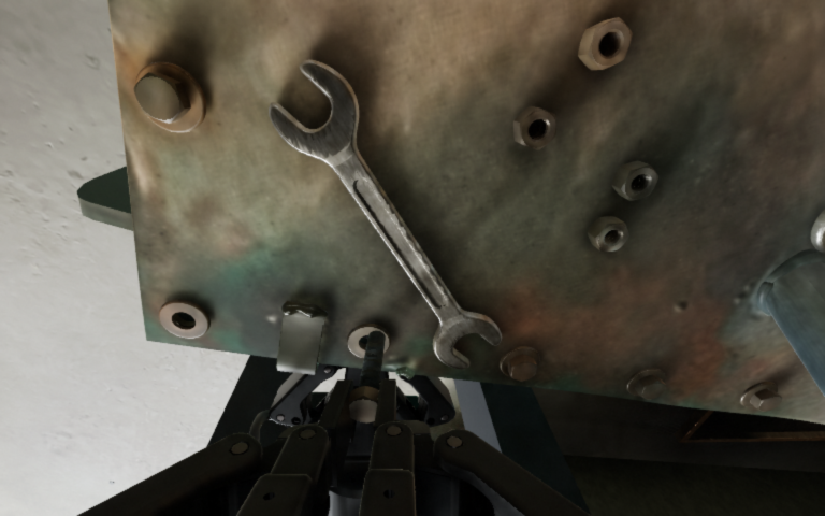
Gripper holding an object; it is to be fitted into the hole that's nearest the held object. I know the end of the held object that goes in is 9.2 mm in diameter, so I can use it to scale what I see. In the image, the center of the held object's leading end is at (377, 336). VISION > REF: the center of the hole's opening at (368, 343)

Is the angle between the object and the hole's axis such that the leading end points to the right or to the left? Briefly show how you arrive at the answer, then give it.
Leading end at (377, 336)
30 mm back along its center line: (369, 380)
If it were straight, that would be at (375, 380)
The difference has a component of 5.9 px to the left
At about 2.23 px/mm, that's 5.9 / 2.23 = 2.6 mm
Its tail end leans asin(2.6 / 30) = 5° that way, so its leading end points to the right
So: Right

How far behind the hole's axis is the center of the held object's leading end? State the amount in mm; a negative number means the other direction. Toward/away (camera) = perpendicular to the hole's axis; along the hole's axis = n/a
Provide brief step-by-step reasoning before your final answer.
Leading end at (377, 336), hole at (368, 343)
Gap along the axis ≈ 2.7 mm
Pushed straight in, it lands at (377, 333)
Its miss has a component of 10.1 px toward the viewer
Scale that way ≈ 1.45 px/mm
Offset = 10.1 / 1.45 = 7.0 mm
So: -7.0
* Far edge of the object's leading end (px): (376, 343)
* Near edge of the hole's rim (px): (369, 334)
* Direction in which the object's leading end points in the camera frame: [0.02, -0.46, 0.89]
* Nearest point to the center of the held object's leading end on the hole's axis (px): (368, 346)
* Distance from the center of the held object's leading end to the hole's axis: 8.1 mm
